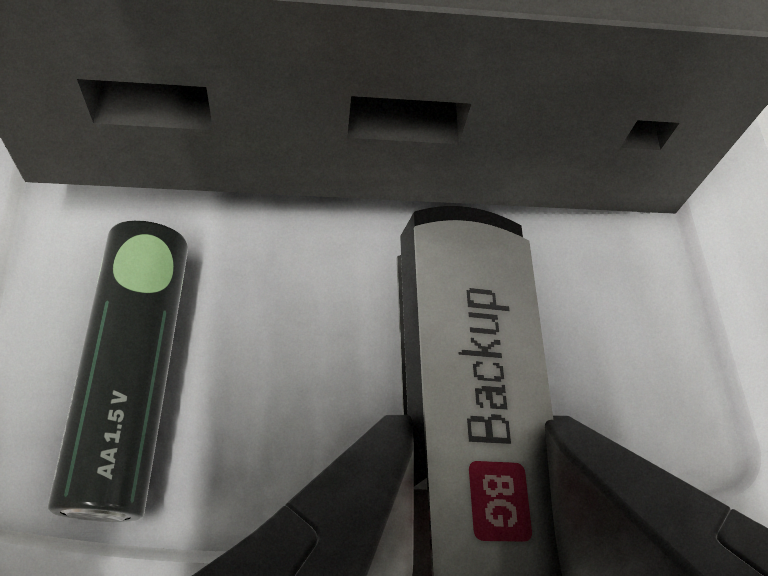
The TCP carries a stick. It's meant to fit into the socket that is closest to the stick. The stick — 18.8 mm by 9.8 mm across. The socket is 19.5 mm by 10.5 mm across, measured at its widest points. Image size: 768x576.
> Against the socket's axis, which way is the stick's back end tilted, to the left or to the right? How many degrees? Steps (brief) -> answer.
Leading end at [459, 219]
50 mm back along its center line: [487, 543]
If it were straight, that would be at [482, 543]
The difference has a component of 5.1 px to the right
At about 7.69 px/mm, that's 5.1 / 7.69 = 0.7 mm
Its back end leans asin(0.7 / 50) = 1° that way, so its leading end points to the left
So: right, 1 degree
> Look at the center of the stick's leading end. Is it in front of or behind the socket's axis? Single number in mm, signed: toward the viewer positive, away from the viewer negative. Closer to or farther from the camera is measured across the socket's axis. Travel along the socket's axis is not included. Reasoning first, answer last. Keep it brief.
Leading end at [459, 219], socket at [407, 121]
Gap along the axis ≈ 16.5 mm
Pushed straight in, it lands at [453, 137]
Its miss has a component of 19.6 px away from the viewer
Scale that way ≈ 3.79 px/mm
Offset = 19.6 / 3.79 = 5.2 mm
So: -5.2
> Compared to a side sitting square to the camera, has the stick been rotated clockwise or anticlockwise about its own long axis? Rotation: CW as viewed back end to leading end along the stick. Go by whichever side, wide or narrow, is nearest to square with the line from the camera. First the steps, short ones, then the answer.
Across its leading end, its midline runs from [416, 213] to [501, 225]
Square to the camera, that would run from [413, 223] to [505, 214]
So it's rolled about 24° clockwise
So: clockwise
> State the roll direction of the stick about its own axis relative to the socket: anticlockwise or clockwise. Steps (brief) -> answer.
Across its leading end, its midline runs from [416, 213] to [501, 225]
Matched to the socket, that would run from [414, 217] to [504, 221]
So it's rolled about 10° clockwise
So: clockwise
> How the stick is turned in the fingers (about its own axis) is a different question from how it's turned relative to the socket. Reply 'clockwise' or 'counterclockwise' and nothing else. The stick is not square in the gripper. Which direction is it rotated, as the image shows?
clockwise
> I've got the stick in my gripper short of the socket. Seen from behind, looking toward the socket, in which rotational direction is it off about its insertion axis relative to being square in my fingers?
Clockwise
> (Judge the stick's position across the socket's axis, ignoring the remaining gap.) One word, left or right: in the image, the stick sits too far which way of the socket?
right
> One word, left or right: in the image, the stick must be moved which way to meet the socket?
left
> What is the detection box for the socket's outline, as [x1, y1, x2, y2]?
[346, 96, 471, 144]
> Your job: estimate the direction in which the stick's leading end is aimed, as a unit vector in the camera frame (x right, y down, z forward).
[-0.03, -0.89, 0.46]
